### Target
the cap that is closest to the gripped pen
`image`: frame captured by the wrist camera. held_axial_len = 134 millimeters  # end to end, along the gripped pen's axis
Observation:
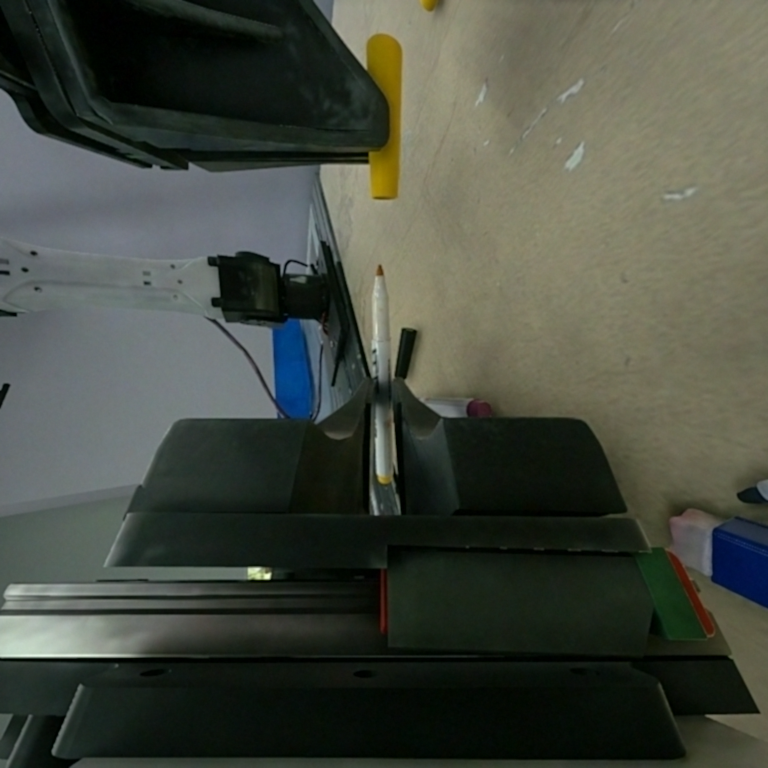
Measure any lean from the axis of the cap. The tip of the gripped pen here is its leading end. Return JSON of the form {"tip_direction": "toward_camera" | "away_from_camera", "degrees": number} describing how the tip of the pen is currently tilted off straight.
{"tip_direction": "toward_camera", "degrees": 2.3}
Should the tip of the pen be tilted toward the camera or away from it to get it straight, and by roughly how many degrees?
Away from the camera, 2.3°
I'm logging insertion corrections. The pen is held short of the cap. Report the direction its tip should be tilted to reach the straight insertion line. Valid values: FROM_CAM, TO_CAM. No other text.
FROM_CAM
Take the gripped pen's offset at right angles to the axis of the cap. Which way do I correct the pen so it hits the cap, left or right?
right
